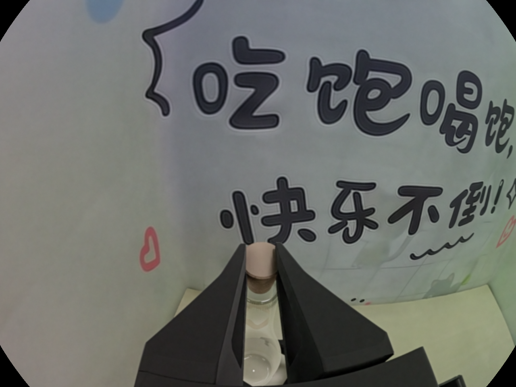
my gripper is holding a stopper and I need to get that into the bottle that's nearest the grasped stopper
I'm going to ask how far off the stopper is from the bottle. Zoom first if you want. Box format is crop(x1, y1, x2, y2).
crop(200, 220, 300, 320)
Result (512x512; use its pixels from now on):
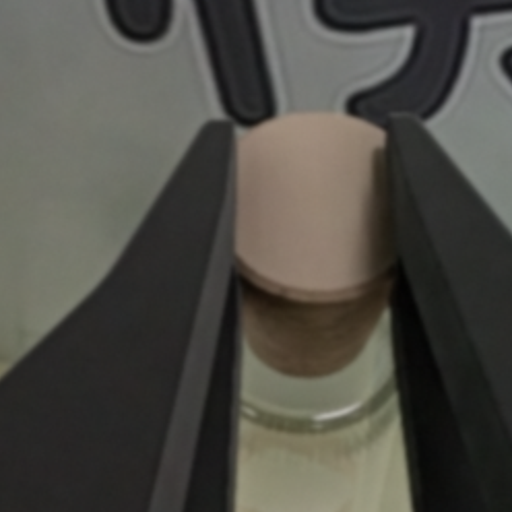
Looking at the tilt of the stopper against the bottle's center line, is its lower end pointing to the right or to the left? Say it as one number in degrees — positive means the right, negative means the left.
-1
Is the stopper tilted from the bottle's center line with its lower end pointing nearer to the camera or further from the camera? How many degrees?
12 deg further
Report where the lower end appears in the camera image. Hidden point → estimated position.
(306, 321)
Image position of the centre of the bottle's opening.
(303, 338)
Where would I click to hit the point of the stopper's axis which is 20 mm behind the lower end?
(313, 254)
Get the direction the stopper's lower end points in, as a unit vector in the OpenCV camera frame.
[-0.03, 0.73, 0.68]
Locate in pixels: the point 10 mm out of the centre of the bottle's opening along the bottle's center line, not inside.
(306, 294)
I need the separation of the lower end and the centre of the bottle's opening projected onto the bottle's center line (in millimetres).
3
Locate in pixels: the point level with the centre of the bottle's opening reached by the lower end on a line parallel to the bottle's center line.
(305, 333)
